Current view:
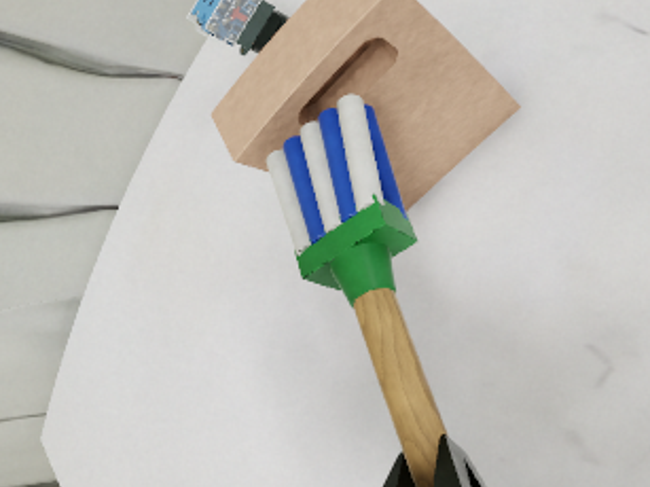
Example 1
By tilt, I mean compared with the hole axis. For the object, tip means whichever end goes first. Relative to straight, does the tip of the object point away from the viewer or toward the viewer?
away
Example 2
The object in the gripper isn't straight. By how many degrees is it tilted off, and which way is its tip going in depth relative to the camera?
3°, tip away from the camera
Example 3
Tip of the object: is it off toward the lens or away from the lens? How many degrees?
Away from the lens, 3°
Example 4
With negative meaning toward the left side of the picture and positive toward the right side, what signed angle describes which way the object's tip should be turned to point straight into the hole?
-11°
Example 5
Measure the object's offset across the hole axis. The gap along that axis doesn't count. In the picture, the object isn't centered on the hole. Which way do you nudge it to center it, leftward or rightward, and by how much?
Rightward, 18.2 mm
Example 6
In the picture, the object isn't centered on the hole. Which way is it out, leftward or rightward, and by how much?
Leftward, 18.2 mm
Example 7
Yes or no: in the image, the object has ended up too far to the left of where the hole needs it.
Yes
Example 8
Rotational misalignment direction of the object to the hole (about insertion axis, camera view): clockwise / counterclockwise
clockwise
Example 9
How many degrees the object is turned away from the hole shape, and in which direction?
4° clockwise
